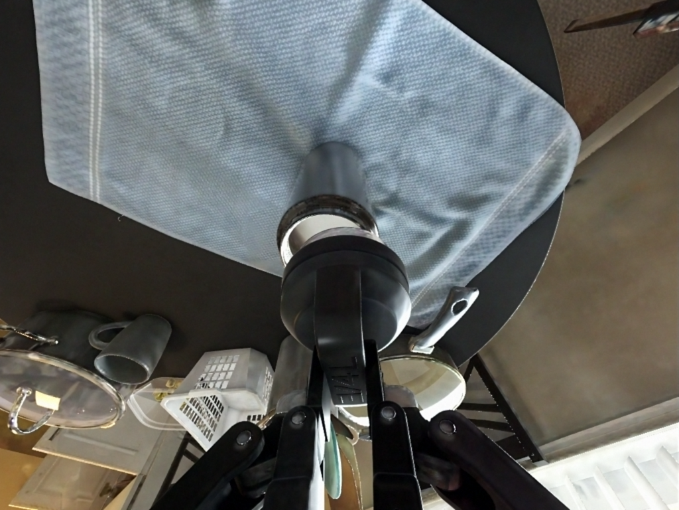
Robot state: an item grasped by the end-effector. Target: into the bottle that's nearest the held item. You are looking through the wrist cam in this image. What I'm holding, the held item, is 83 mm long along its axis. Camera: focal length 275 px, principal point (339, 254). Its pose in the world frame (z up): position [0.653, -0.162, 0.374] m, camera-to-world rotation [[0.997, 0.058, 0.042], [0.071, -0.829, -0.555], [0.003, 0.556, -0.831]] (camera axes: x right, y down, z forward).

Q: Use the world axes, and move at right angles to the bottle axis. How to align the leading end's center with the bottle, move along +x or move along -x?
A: -x
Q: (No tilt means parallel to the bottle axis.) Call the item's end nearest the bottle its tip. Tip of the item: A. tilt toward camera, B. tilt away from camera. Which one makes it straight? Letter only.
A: B
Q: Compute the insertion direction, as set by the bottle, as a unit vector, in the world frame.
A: [0.00, 0.00, -1.00]
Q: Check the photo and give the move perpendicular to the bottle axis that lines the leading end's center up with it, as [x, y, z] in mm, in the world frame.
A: [-12.4, -7.0, 0.0]
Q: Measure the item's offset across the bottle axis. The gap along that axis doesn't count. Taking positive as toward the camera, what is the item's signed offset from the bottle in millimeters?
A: +6.4 mm
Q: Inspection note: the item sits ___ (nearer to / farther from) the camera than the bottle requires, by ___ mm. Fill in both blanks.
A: Nearer to, 6.4 mm
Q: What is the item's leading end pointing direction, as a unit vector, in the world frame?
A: [0.00, 0.06, -1.00]
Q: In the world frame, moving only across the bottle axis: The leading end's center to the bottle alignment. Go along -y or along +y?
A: -y
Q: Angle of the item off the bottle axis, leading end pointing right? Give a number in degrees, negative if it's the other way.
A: 0
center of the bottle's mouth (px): (327, 256)
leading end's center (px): (344, 268)
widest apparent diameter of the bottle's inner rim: 90 px
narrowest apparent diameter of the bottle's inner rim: 74 px
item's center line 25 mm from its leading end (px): (344, 294)
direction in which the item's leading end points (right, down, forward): [0.00, -0.60, 0.80]
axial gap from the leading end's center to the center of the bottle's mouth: 24.3 mm
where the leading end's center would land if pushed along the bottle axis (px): (343, 249)
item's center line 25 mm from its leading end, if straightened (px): (345, 292)
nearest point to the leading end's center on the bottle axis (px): (326, 275)
